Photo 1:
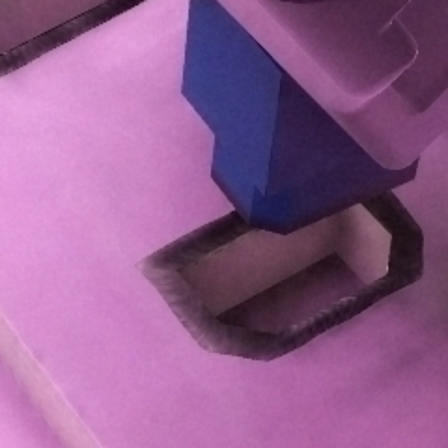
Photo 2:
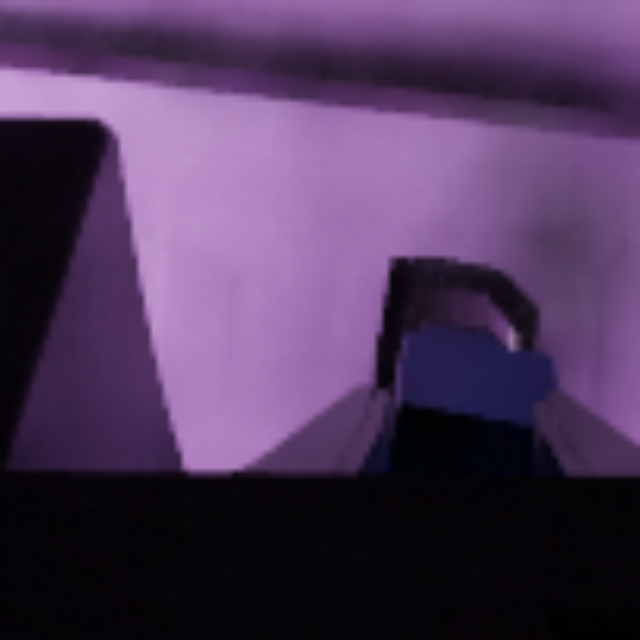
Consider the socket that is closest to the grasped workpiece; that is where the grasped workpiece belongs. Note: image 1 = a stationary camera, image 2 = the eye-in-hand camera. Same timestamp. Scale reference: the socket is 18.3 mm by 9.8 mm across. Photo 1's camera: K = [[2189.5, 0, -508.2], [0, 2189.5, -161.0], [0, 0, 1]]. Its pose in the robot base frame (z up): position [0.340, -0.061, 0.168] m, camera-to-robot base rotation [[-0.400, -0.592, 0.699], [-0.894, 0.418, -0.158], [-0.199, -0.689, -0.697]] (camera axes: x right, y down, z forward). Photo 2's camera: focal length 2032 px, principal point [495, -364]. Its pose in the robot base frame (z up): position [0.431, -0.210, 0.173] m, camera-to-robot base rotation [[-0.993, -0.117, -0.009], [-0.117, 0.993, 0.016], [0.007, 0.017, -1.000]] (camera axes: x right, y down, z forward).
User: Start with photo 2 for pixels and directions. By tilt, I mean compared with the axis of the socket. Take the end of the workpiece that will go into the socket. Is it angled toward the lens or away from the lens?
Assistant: Away from the lens
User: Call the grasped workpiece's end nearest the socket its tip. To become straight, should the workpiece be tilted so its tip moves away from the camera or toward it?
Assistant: It should be tilted so its tip moves toward the camera.
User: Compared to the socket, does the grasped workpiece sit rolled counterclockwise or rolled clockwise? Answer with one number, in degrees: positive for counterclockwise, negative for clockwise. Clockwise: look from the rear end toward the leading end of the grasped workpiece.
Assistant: -3.7
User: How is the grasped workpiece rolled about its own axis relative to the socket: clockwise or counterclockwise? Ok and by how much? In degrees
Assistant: 3.7° clockwise
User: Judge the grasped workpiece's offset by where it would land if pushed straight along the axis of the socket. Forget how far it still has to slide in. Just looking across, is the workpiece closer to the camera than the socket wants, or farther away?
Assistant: closer
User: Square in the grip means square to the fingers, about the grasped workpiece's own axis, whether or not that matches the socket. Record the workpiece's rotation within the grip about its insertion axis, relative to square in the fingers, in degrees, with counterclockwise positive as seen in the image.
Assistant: -9.5°
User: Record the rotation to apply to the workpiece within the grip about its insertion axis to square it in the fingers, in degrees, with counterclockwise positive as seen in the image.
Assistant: +9.5°
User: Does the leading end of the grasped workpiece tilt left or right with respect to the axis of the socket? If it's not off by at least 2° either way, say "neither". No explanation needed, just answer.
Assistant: neither
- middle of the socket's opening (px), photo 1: [295, 264]
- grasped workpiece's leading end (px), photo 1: [321, 173]
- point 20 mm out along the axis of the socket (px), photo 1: [309, 129]
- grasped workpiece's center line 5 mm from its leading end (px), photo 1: [327, 137]
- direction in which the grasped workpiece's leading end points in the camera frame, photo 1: [0.16, 0.70, 0.70]
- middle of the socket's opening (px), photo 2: [456, 391]
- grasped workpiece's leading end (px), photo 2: [455, 425]
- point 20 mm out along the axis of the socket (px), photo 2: [453, 489]
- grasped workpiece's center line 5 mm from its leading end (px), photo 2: [455, 448]
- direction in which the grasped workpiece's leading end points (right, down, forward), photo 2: [-0.02, 0.02, 1.00]
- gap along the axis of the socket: 12.2 mm
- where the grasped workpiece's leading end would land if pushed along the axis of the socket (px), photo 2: [456, 369]
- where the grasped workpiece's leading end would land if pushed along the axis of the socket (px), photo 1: [312, 252]
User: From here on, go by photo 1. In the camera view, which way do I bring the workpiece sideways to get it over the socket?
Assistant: To the left
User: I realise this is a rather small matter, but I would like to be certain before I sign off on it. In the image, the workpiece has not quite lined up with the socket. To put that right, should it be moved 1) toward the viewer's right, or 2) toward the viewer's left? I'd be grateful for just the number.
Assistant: 2
